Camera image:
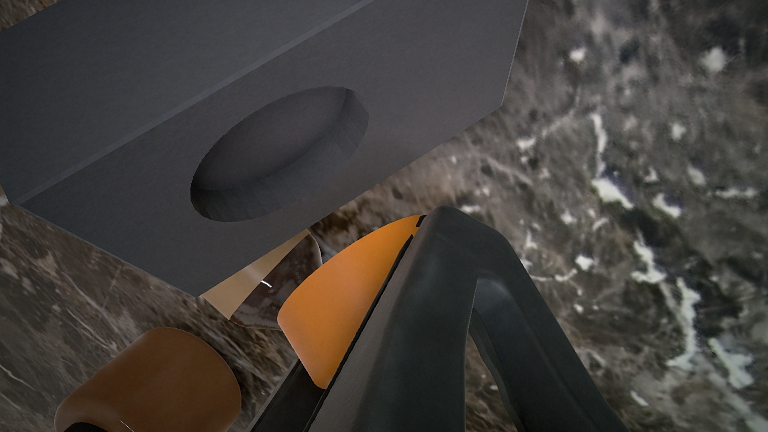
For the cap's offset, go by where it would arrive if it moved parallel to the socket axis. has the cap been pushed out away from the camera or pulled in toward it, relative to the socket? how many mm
pushed out away from the camera, 4.7 mm
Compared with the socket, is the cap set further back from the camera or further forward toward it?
Further back
